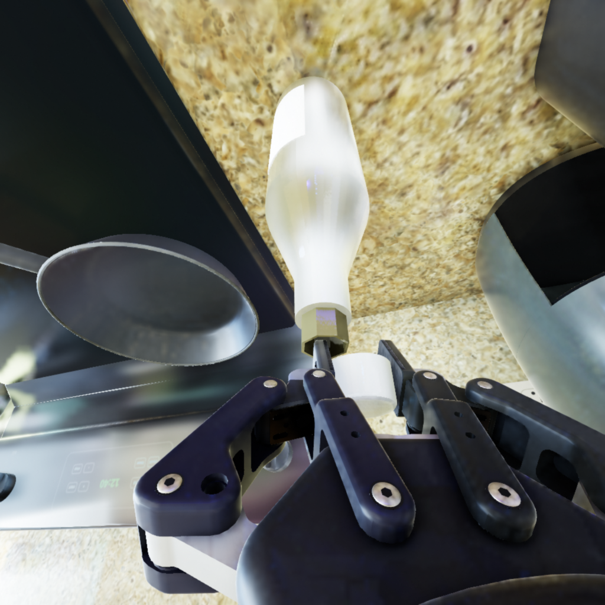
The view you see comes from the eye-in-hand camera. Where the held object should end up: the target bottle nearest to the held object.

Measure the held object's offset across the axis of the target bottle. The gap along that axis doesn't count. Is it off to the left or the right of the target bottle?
right
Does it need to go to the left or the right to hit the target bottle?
left
